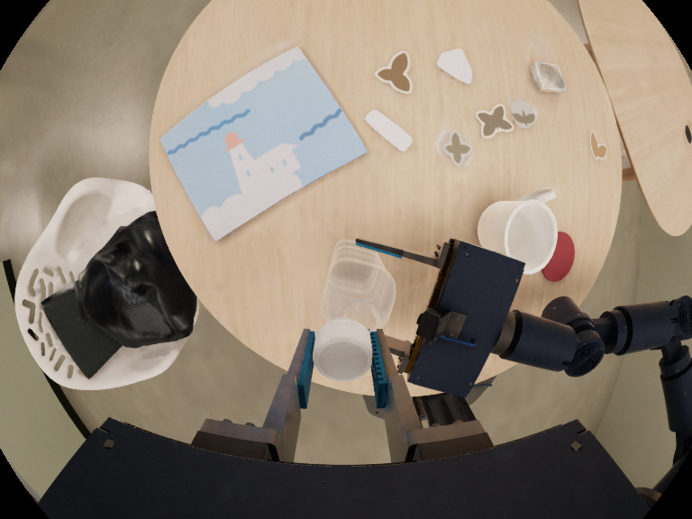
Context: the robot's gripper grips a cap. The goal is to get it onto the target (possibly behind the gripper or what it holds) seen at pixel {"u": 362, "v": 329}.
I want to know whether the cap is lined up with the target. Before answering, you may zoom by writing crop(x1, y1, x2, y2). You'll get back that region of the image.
crop(270, 270, 390, 390)
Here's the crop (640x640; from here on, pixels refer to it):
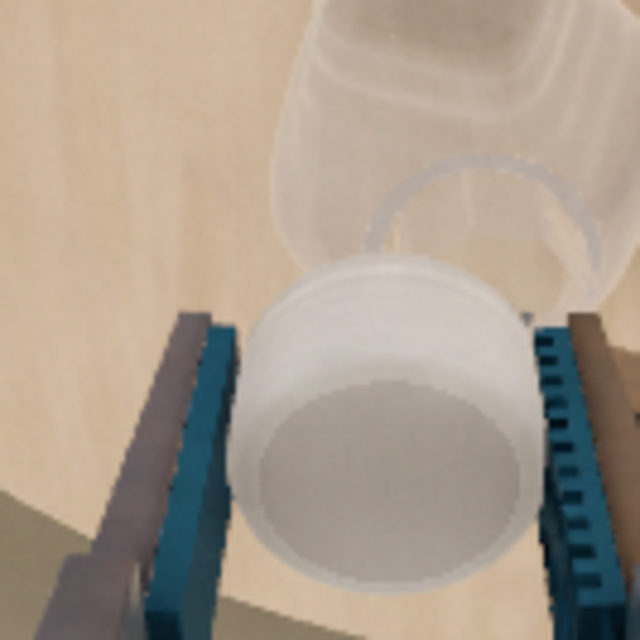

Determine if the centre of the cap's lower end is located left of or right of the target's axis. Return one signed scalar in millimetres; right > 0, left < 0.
-13

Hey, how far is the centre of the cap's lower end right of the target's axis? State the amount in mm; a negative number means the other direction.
-13

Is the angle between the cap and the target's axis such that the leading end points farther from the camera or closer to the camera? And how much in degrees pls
4° closer

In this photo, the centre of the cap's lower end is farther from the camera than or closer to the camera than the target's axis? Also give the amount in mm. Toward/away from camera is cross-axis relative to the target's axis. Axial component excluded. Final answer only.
5 mm closer

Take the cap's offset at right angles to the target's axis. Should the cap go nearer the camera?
No

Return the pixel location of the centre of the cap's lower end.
[389, 369]

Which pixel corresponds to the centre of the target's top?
[492, 318]

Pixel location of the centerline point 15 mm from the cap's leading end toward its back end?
[389, 447]

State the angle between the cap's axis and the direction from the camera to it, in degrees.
34

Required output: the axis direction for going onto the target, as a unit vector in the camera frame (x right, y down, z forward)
[0.00, -0.21, 0.98]

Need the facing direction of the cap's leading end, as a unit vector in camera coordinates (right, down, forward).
[-0.01, -0.29, 0.96]

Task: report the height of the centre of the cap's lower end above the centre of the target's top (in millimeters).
21

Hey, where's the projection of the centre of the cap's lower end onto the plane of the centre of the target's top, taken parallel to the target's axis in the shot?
[390, 286]

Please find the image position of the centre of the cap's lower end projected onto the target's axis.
[503, 403]

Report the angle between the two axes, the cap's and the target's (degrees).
4
